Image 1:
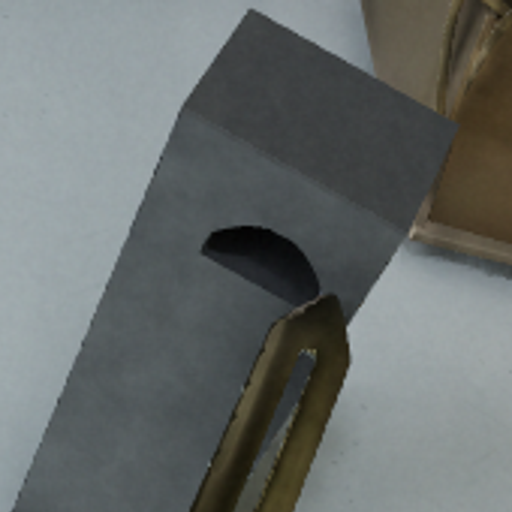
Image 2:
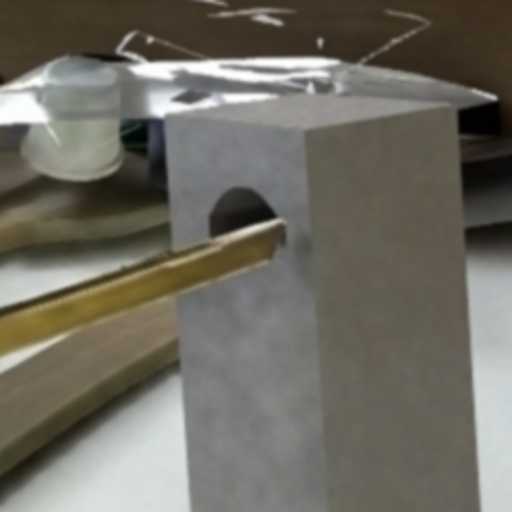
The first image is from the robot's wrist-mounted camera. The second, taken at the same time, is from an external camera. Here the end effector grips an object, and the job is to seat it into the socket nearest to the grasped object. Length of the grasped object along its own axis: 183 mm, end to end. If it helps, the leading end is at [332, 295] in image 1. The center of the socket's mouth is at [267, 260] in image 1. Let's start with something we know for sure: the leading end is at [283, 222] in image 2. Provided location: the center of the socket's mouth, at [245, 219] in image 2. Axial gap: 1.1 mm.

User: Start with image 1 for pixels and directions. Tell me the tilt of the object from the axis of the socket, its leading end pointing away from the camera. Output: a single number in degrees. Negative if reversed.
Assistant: -7
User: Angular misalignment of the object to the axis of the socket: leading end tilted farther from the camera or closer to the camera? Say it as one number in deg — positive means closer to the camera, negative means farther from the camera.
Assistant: 7
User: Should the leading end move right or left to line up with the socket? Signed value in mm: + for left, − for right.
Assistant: 8
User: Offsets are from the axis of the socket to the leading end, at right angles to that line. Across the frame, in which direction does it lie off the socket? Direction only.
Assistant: right
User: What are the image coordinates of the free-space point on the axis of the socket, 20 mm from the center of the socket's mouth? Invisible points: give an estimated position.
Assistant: [206, 368]
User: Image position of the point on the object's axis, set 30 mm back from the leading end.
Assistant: [245, 497]
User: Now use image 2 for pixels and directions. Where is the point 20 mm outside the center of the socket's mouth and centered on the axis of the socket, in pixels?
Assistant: [94, 251]
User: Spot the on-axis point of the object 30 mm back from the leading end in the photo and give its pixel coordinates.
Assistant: [51, 315]
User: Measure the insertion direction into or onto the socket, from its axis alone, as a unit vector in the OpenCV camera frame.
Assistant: [0.82, -0.07, 0.56]
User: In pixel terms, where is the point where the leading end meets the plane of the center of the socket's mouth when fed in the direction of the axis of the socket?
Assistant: [291, 220]
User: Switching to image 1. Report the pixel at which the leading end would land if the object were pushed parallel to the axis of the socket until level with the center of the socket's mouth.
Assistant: [335, 290]
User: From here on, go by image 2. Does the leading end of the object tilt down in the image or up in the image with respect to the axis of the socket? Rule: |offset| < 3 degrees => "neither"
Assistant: Up
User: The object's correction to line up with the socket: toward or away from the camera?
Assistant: Away
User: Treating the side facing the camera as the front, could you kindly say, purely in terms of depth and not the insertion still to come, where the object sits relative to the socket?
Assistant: In front of it
